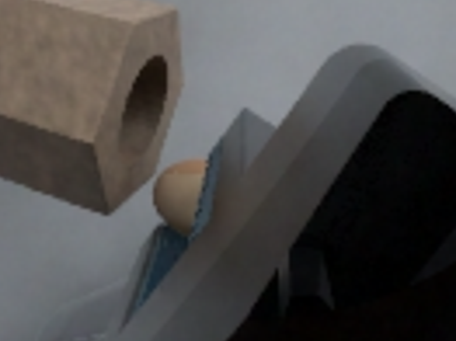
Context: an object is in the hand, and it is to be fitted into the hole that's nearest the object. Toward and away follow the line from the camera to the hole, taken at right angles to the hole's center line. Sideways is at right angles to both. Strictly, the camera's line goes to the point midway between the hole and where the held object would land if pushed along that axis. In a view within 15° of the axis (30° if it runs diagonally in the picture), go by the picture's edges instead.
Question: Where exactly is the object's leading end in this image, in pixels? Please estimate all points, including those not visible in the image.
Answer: (155,184)
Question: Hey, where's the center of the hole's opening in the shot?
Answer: (145,109)
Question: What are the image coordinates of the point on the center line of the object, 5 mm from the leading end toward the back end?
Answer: (184,193)
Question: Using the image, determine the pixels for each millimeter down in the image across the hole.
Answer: 6.6
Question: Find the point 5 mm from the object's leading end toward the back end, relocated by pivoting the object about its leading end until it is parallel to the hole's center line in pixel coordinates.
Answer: (185,193)
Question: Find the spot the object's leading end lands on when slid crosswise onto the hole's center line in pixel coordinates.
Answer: (163,114)
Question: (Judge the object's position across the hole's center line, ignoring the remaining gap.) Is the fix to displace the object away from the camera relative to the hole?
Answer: No
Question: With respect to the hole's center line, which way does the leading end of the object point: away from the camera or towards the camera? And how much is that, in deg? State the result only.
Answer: away, 2.2°
